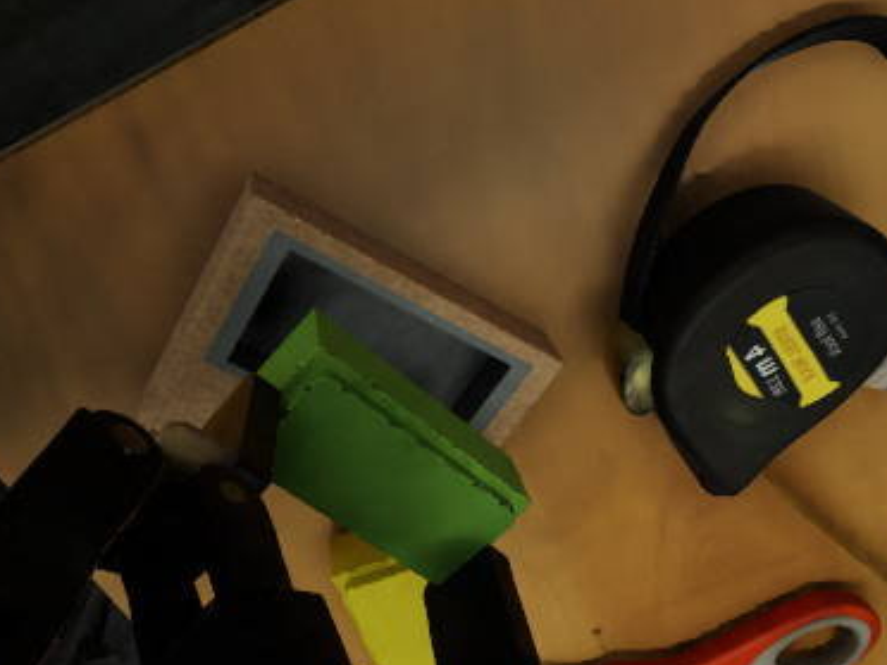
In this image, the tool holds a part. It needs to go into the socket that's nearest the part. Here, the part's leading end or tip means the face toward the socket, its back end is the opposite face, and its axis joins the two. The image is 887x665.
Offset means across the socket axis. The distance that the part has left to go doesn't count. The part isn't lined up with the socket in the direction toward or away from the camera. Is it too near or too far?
Too far
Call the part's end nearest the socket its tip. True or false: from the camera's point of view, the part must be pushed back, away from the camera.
False
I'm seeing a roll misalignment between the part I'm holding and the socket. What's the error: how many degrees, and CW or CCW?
11° CW
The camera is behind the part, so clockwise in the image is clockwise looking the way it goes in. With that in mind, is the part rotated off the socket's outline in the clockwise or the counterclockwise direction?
It's rotated off in the clockwise direction.
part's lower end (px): [374, 433]
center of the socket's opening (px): [371, 363]
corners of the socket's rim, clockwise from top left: [287, 248], [511, 366], [441, 460], [226, 361]
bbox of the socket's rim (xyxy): [226, 248, 511, 460]
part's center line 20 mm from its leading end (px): [383, 480]
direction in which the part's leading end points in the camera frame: [-0.08, -0.55, 0.83]
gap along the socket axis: 22.3 mm
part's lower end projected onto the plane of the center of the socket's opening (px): [366, 388]
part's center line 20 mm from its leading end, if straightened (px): [383, 481]
